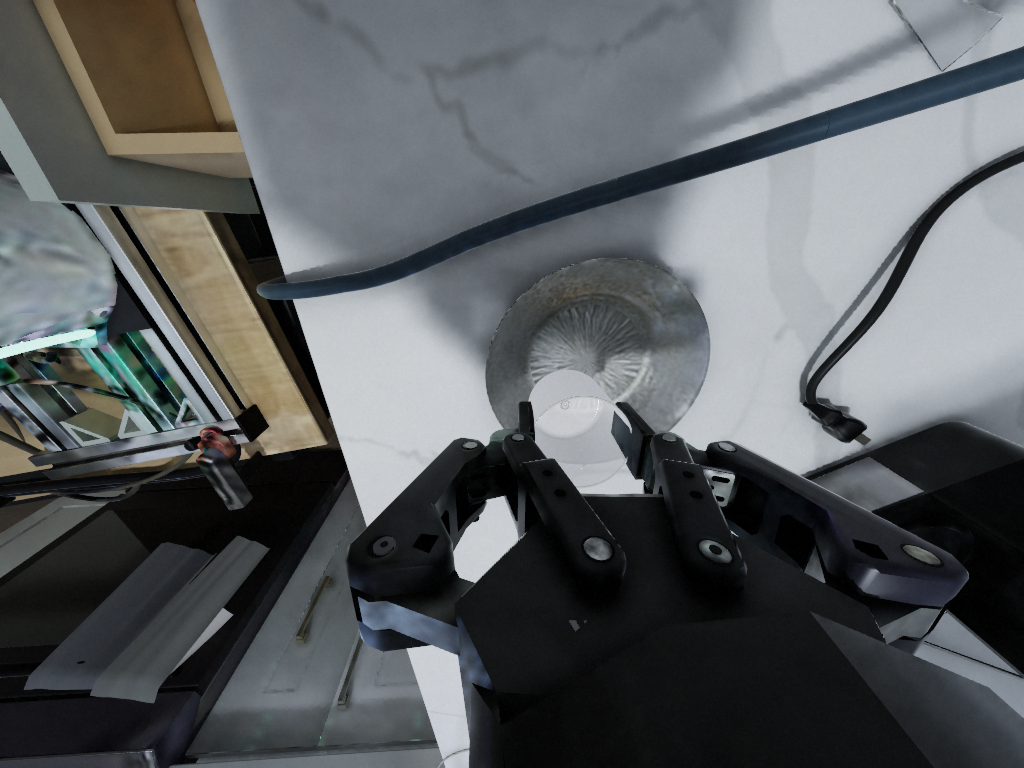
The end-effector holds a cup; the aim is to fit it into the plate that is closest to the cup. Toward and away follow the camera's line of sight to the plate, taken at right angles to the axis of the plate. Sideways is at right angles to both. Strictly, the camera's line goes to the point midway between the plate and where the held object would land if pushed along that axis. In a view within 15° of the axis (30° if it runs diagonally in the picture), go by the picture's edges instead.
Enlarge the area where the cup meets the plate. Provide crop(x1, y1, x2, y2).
crop(260, 150, 710, 600)
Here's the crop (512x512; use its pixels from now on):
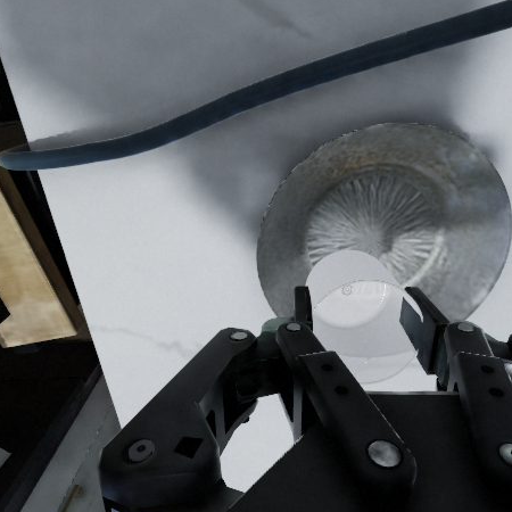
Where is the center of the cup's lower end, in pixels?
(346, 289)
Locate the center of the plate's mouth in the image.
(383, 258)
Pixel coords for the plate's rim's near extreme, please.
(330, 144)
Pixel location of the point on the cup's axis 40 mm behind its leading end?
(360, 325)
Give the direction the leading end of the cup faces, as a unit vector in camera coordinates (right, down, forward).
[0.01, -0.31, 0.95]
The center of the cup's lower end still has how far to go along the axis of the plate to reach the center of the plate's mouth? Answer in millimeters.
5 mm
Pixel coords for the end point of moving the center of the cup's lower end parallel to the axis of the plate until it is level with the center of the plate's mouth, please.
(345, 284)
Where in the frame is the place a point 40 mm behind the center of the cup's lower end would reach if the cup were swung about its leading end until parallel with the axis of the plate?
(364, 336)
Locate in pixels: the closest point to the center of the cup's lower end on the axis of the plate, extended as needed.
(386, 262)
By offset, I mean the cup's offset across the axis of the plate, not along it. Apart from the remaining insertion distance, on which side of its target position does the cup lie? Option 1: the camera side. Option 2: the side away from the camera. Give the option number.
2
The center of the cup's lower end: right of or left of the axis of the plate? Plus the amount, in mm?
Left, 24 mm
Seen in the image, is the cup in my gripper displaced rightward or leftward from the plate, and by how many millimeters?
Leftward, 24 mm
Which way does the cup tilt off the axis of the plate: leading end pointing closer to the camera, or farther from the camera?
Farther
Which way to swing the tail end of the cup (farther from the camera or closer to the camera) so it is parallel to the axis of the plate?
Farther
